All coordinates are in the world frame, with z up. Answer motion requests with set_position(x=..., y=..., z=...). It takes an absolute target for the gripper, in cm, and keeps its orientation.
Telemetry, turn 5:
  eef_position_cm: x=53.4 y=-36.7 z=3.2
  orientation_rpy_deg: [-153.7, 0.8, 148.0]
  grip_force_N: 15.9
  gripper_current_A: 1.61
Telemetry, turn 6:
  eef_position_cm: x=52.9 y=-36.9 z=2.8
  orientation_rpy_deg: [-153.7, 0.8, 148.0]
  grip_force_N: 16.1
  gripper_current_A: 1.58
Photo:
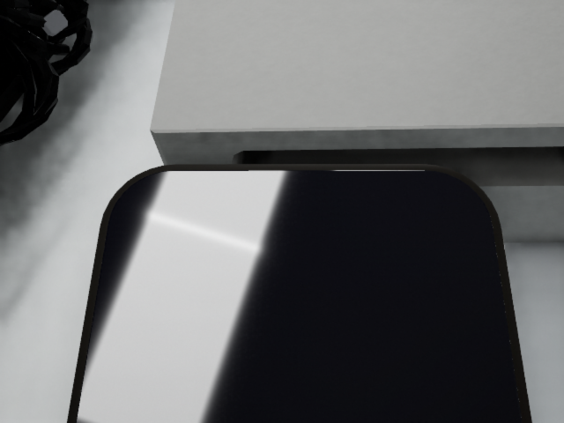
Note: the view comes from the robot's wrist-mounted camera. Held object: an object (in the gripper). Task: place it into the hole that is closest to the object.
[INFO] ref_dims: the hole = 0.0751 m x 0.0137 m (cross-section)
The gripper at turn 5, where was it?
x=53.4 y=-36.7 z=3.2

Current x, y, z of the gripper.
x=52.9 y=-36.9 z=2.8

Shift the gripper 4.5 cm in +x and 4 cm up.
set_position(x=57.4, y=-36.9, z=6.8)

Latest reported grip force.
16.1 N
